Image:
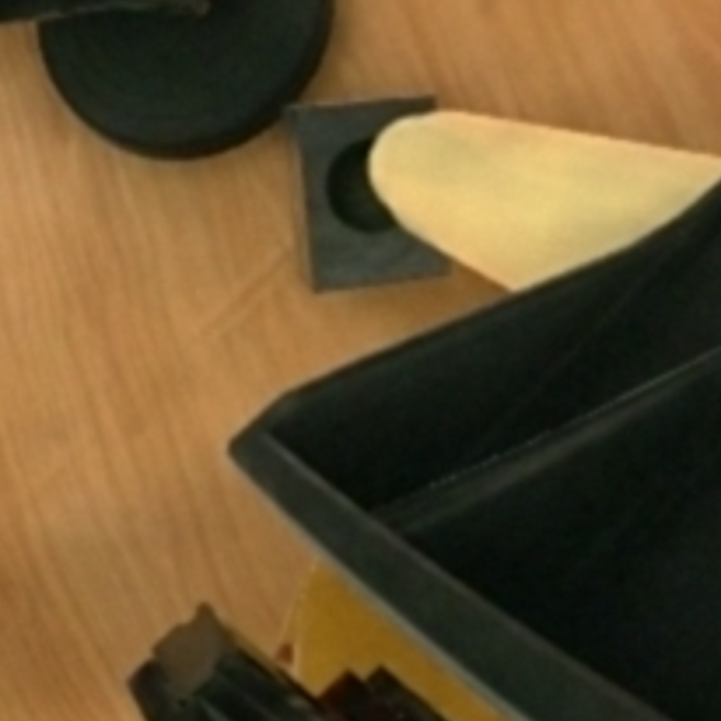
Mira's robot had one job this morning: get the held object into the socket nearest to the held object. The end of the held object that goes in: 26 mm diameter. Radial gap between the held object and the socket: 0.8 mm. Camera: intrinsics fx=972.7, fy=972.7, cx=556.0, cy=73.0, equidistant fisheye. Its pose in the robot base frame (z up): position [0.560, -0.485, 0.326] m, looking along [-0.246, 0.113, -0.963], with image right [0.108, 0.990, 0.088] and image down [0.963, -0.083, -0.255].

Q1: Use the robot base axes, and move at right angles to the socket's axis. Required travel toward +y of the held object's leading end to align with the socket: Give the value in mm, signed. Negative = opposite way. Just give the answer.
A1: -4

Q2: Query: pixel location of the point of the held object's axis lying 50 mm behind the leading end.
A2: (499, 195)

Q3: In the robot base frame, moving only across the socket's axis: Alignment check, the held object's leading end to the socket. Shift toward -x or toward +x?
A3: +x

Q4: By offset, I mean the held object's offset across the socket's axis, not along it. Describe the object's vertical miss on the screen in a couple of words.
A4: Too far up

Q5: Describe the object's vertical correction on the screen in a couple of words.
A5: Move it down

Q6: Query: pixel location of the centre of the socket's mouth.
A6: (372, 186)

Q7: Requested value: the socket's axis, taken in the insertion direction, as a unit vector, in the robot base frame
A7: [-0.24, -0.32, -0.92]

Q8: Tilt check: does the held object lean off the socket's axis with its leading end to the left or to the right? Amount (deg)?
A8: Left, 4°

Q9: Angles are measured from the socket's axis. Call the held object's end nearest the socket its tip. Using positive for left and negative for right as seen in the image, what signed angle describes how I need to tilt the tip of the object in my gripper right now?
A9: -4°

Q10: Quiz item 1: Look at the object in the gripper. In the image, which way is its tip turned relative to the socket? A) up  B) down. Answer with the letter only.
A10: A

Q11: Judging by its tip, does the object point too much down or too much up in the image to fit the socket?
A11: up

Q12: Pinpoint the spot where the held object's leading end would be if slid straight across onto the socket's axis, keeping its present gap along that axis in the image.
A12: (403, 196)

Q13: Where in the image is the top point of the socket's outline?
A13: (372, 138)

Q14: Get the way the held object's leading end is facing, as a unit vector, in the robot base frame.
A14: [-0.31, -0.38, -0.87]

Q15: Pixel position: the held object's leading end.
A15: (414, 164)

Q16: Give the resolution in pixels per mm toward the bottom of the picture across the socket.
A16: 3.5

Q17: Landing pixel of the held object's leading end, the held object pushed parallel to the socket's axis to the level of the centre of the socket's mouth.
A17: (382, 158)

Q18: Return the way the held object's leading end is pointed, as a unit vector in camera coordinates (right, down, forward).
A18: [-0.49, -0.05, 0.87]

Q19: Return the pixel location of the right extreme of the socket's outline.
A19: (418, 184)
